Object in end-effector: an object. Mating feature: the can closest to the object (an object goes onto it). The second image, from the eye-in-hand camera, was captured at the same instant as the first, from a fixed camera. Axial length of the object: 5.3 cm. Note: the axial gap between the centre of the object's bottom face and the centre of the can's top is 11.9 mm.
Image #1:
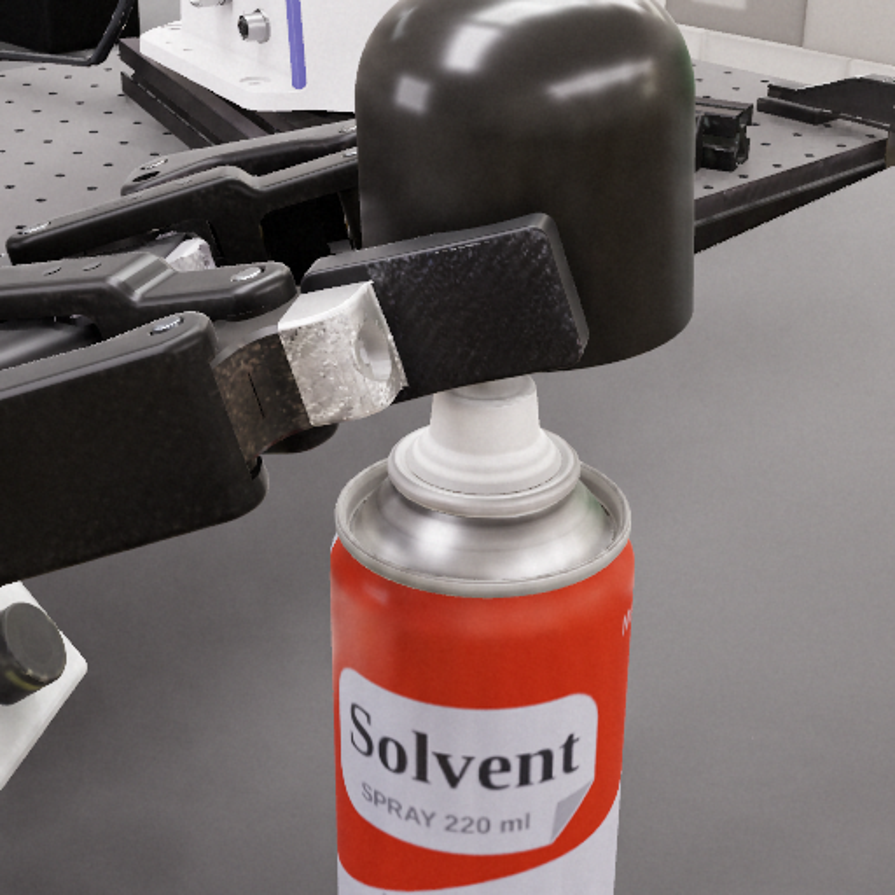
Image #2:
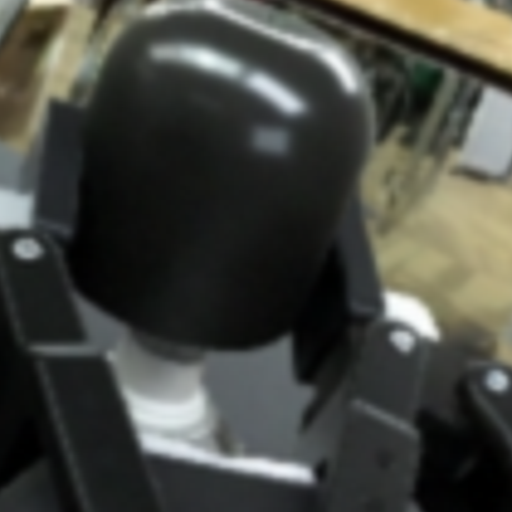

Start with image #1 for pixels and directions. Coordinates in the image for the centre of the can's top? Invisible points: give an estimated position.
[485, 381]
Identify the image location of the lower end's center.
[529, 309]
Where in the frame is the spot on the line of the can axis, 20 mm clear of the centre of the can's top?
[488, 266]
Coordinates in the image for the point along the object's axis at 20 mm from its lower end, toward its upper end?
[526, 189]
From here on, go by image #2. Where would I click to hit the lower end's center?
[170, 268]
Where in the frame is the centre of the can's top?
[169, 338]
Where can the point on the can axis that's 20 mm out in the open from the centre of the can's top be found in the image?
[205, 251]
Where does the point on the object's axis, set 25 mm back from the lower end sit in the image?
[216, 157]
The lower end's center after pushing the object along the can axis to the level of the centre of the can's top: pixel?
[149, 318]
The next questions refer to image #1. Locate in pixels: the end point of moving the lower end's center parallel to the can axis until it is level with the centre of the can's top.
[526, 376]
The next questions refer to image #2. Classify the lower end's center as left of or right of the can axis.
Left
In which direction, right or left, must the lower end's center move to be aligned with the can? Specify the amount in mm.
5.1 mm right
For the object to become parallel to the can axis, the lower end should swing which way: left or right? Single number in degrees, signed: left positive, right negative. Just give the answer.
-1
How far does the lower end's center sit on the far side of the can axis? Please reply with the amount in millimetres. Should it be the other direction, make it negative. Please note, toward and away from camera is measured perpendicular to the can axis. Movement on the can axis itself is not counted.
5.0
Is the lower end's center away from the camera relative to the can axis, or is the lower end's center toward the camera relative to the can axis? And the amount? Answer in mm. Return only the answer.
5.0 mm away
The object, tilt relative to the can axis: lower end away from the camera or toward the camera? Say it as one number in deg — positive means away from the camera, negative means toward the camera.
3
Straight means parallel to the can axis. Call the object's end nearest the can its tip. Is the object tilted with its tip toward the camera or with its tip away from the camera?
It's tilted 3° with its tip away from the camera.
